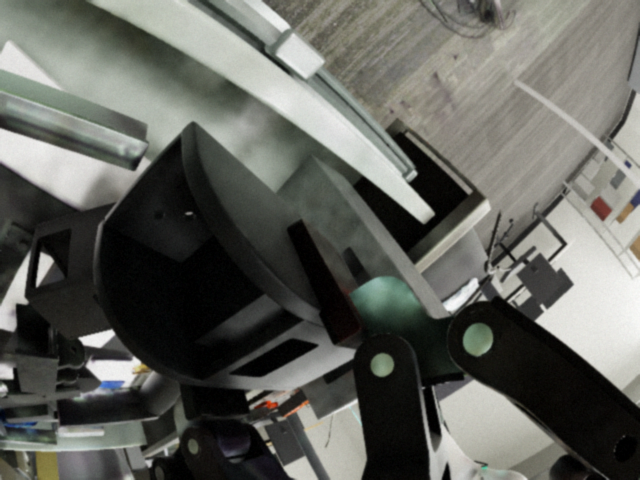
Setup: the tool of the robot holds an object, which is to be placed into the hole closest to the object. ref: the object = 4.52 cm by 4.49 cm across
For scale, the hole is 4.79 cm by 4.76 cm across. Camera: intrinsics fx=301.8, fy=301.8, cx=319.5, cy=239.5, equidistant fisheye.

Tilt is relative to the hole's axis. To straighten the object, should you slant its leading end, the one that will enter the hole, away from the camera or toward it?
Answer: toward
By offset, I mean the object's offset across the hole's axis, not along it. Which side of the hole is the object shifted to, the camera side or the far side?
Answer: The camera side, 1.0 mm.
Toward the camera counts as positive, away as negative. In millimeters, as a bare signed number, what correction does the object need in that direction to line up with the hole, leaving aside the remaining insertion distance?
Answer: -1.0
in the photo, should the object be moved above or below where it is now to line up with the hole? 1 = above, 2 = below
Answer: 1
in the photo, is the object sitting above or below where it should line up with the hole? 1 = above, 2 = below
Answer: 2
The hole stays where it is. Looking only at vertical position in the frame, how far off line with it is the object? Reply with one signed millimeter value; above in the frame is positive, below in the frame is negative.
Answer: -0.9 mm
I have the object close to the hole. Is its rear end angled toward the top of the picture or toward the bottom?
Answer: Top
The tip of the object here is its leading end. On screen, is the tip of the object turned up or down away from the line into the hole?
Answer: down
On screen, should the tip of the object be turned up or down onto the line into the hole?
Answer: up
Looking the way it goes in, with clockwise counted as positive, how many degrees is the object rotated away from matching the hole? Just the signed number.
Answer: +2.2
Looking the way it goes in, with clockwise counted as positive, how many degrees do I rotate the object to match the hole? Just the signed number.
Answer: -2.2
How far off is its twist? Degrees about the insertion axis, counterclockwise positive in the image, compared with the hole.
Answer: -2.2
